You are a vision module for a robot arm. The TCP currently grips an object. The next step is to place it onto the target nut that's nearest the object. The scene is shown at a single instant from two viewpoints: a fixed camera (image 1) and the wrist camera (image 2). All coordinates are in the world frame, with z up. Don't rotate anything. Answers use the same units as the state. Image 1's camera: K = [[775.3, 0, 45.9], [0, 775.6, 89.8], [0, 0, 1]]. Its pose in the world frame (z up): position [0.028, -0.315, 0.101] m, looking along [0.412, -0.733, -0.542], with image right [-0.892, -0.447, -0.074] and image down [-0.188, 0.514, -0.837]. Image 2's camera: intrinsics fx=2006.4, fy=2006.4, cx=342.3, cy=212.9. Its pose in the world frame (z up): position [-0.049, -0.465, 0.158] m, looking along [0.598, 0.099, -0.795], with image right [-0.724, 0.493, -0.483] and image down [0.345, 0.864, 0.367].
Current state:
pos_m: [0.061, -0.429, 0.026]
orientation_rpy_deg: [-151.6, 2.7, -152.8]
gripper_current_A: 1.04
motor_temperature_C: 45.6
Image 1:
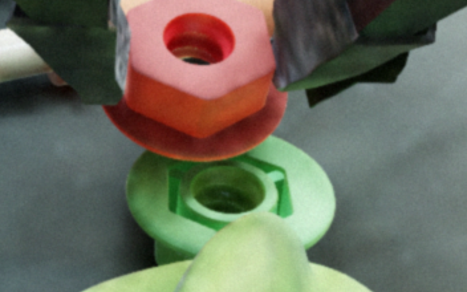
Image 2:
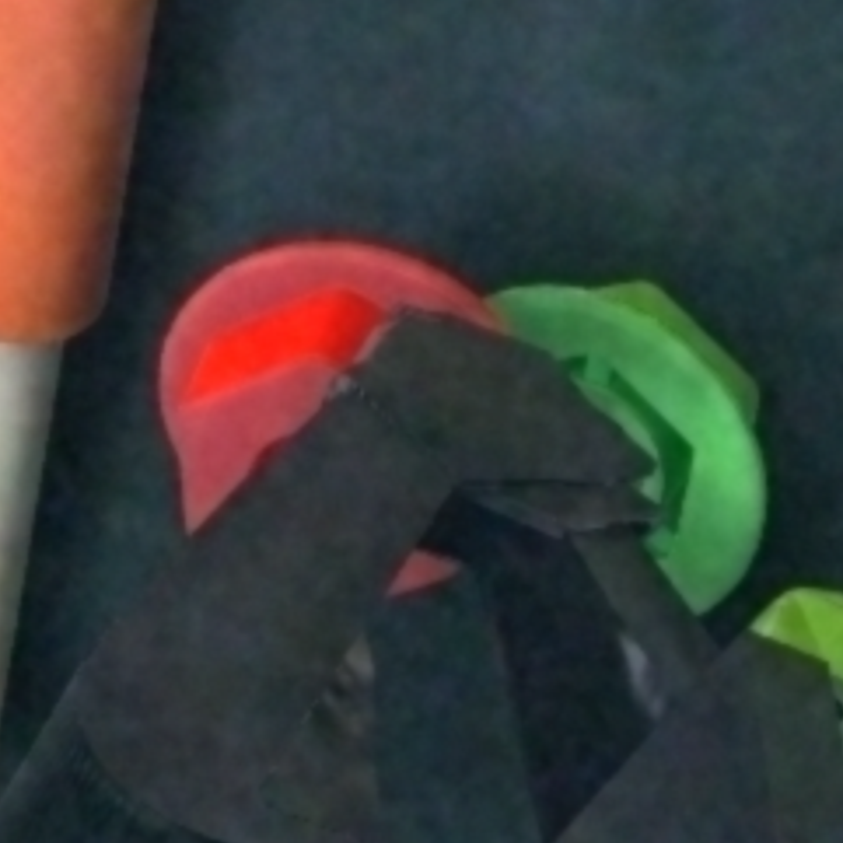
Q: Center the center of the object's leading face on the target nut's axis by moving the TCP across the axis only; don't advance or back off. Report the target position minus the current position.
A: [-0.012, 0.015, 0.000]
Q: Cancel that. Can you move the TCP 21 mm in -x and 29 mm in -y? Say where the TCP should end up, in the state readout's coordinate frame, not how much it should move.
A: [0.040, -0.458, 0.026]
